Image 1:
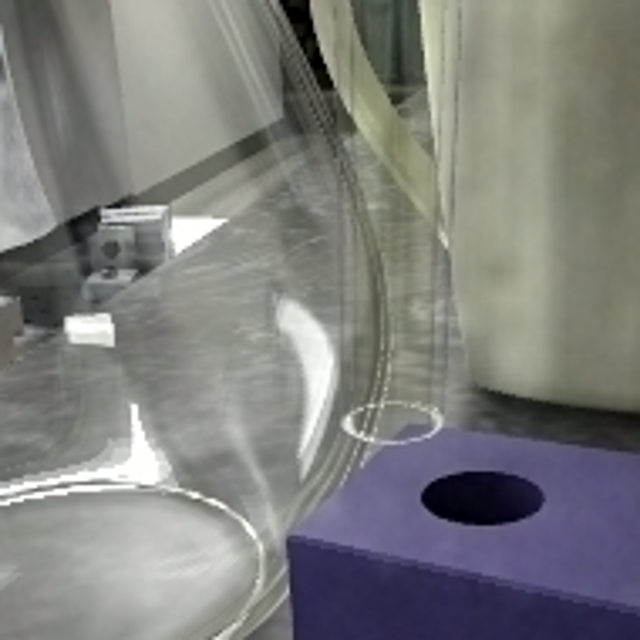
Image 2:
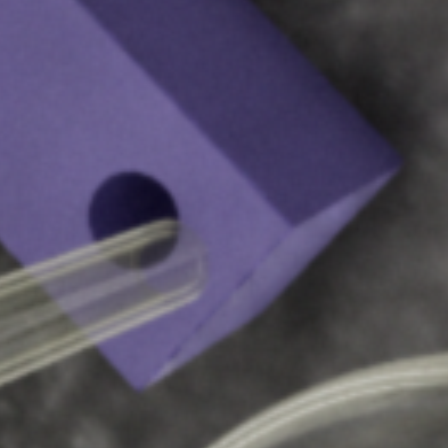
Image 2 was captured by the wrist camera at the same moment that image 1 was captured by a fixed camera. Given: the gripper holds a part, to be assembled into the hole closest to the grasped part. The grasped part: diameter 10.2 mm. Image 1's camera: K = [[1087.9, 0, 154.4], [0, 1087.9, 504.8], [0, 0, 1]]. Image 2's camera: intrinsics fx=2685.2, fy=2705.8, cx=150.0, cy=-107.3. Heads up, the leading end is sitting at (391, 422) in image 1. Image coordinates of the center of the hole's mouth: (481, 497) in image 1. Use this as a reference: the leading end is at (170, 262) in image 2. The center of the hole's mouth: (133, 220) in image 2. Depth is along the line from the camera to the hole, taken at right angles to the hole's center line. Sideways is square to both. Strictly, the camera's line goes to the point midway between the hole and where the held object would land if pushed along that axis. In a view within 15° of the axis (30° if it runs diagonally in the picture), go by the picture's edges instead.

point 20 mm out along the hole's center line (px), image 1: (485, 306)
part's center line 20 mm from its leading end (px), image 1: (394, 223)
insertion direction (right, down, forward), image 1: [0.12, 0.89, 0.45]
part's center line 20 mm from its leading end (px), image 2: (99, 290)
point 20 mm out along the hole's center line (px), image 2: (64, 255)
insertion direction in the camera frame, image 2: [0.39, -0.09, 0.92]
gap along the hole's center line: 9 mm
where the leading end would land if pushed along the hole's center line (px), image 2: (198, 247)
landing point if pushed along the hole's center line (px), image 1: (393, 500)
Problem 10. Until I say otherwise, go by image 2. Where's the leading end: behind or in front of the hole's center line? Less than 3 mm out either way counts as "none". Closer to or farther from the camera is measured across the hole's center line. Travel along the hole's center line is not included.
in front
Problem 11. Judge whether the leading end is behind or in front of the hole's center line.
in front
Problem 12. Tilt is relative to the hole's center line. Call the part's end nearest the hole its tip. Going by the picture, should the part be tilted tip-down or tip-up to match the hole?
tip-up
